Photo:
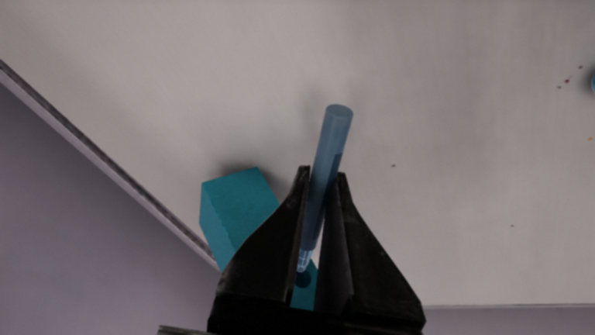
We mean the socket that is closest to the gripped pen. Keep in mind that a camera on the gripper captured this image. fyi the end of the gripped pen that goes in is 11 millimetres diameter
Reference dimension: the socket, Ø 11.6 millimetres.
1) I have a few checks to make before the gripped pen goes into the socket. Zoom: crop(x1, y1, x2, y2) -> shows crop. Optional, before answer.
crop(260, 220, 360, 320)
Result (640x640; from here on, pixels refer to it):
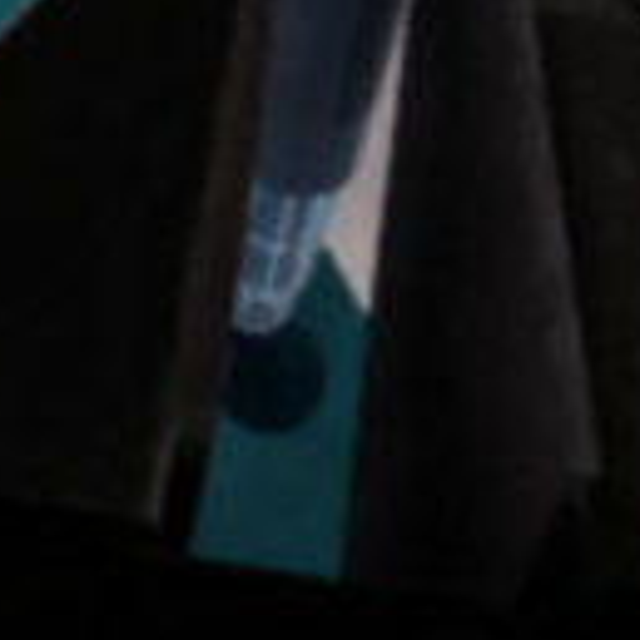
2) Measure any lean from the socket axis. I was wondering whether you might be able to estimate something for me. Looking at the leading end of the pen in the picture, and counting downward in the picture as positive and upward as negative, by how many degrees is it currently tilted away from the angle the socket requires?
+15°
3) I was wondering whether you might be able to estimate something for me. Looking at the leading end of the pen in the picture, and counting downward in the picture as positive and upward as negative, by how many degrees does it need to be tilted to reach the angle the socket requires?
-15°
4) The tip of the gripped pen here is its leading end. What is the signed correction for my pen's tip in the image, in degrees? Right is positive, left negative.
-4°
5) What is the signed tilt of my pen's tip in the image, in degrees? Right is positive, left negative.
4°
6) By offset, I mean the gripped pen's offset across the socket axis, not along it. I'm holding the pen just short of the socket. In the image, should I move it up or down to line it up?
down
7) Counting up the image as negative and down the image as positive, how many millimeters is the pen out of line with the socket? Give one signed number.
-0.9 mm
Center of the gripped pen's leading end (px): (243, 349)
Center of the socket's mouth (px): (265, 370)
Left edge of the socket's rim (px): (203, 364)
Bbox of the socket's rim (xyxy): [203, 308, 327, 433]
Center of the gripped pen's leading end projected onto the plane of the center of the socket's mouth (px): (237, 358)
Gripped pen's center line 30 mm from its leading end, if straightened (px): (334, 208)
